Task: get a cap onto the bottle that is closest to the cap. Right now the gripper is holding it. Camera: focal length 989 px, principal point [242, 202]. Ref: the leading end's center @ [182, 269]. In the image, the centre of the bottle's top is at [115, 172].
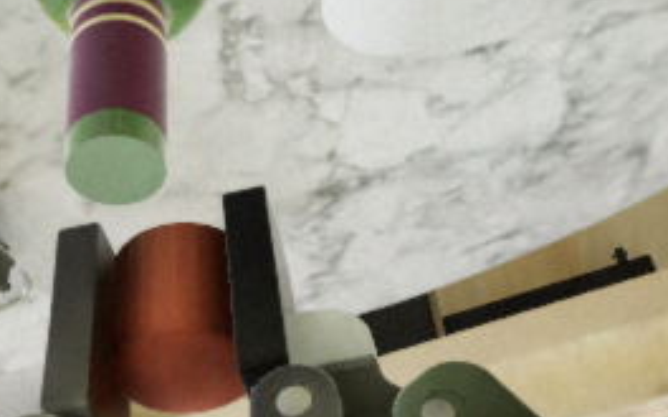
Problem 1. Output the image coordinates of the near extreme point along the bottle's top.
[114, 134]
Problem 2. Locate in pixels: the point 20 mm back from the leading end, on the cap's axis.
[186, 365]
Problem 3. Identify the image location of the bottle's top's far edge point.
[117, 206]
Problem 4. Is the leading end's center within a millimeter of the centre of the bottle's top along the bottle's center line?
No
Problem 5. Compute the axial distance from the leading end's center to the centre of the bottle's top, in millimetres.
34.5 mm
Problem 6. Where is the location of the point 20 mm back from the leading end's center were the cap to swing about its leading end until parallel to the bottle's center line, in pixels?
[185, 369]
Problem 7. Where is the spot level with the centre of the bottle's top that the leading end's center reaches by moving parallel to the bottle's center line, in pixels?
[177, 129]
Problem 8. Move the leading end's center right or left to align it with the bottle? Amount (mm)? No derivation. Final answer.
Left, 12.3 mm
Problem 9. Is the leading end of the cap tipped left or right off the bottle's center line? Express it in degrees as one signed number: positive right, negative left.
0
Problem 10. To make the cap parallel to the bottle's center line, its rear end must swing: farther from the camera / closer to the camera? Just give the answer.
Farther
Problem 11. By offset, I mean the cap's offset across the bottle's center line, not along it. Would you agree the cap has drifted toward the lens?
Yes
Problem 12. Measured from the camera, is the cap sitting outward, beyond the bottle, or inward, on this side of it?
Inward
